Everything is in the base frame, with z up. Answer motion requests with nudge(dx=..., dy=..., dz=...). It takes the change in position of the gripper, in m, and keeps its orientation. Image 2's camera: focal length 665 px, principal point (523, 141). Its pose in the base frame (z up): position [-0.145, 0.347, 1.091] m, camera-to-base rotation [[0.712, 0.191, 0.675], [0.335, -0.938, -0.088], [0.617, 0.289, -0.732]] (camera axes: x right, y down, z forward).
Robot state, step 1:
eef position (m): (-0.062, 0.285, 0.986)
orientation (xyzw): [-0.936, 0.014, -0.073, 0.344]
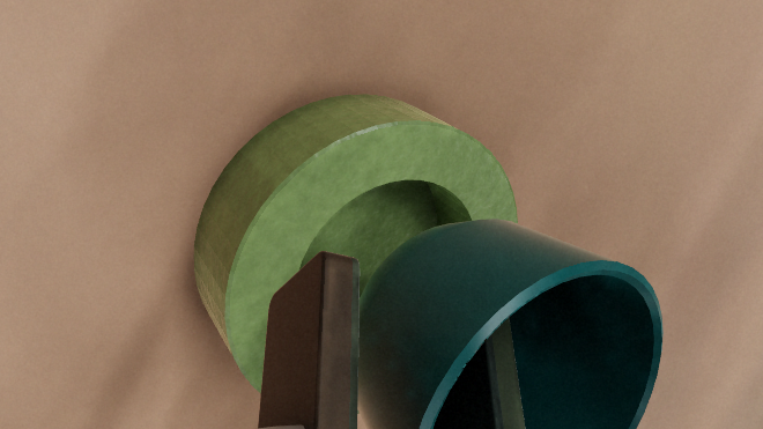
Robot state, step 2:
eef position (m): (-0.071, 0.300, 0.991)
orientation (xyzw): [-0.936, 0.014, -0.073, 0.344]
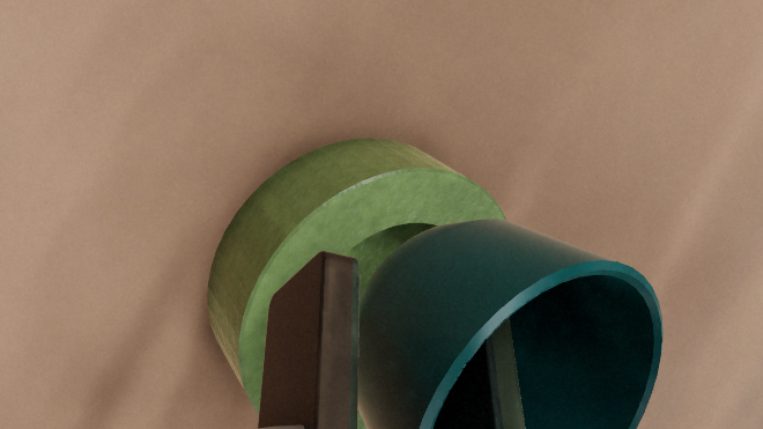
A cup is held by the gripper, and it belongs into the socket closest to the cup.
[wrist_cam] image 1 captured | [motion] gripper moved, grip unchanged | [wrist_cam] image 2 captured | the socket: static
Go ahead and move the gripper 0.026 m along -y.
nudge(dx=0.000, dy=-0.026, dz=0.000)
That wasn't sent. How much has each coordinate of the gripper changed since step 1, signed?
(-0.009, 0.015, 0.005)
